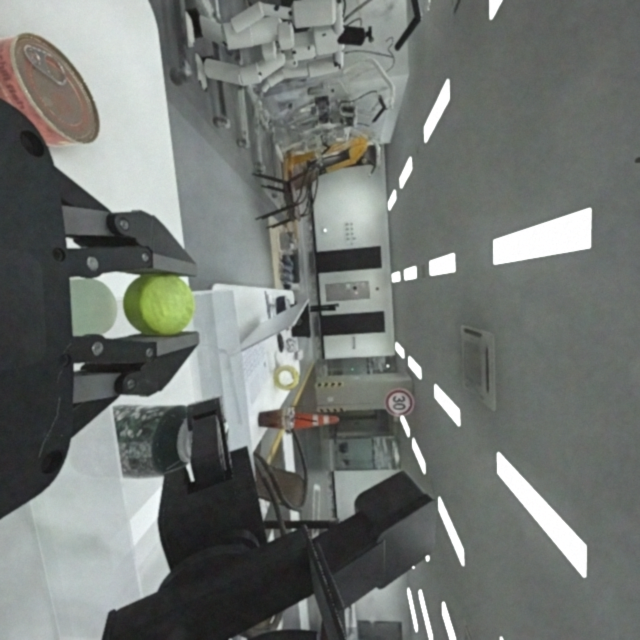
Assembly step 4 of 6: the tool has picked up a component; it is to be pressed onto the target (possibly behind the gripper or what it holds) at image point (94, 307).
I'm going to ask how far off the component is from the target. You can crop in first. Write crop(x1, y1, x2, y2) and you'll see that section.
crop(0, 180, 210, 390)
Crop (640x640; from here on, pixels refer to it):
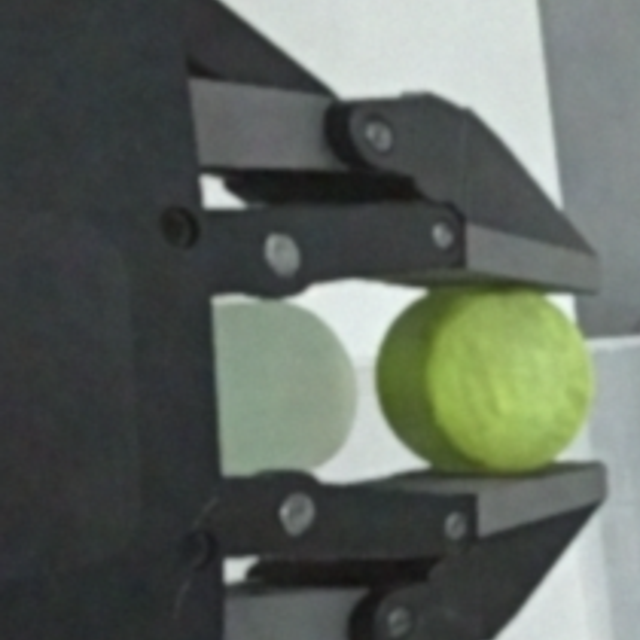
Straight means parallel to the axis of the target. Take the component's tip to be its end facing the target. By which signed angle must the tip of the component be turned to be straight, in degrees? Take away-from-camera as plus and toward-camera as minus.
-22°
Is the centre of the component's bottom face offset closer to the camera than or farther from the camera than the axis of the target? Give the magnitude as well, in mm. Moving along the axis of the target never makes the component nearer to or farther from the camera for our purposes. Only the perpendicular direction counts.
Farther, 15 mm
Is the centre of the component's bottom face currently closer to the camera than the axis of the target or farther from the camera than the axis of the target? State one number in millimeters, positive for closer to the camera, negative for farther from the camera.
-15
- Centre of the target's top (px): [288, 387]
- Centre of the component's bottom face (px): [473, 380]
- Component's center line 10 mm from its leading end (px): [512, 379]
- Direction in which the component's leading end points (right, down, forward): [-0.89, -0.01, 0.45]
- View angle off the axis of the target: 47°
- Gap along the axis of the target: 18 mm
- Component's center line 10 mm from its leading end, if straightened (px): [531, 375]
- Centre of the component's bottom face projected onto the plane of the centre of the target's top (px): [369, 388]
